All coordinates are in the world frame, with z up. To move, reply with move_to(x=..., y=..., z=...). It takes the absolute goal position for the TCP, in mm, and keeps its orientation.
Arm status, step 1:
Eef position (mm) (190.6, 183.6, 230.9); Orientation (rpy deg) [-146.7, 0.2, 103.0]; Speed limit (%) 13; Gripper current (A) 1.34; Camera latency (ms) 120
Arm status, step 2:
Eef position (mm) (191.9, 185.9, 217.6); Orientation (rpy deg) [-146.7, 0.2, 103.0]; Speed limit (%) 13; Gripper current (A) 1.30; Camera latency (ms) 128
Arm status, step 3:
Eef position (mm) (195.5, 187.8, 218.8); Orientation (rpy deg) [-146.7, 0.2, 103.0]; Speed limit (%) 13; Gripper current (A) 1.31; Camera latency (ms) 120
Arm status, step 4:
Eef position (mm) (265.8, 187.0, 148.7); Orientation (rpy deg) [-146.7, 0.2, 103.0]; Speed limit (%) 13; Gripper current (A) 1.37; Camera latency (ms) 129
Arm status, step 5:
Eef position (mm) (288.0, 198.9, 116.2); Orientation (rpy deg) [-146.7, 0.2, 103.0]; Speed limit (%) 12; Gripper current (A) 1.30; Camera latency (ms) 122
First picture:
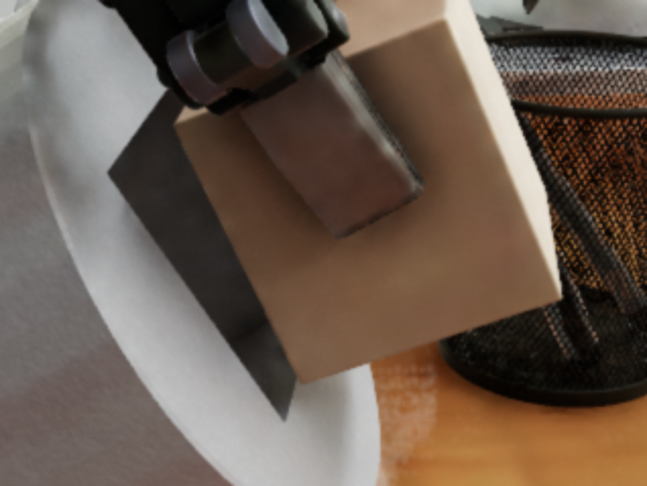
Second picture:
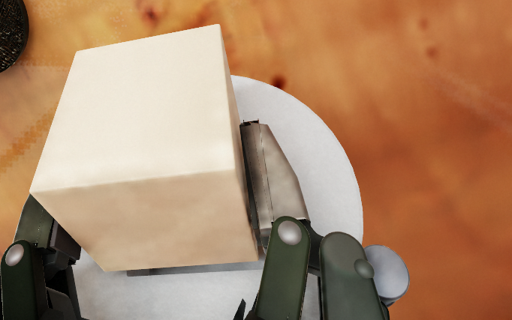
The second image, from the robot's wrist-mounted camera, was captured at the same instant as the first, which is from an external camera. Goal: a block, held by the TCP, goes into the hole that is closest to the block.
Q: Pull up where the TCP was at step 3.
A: (195.5, 187.8, 218.8)
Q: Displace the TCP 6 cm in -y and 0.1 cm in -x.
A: move_to(x=287.0, y=138.9, z=116.2)
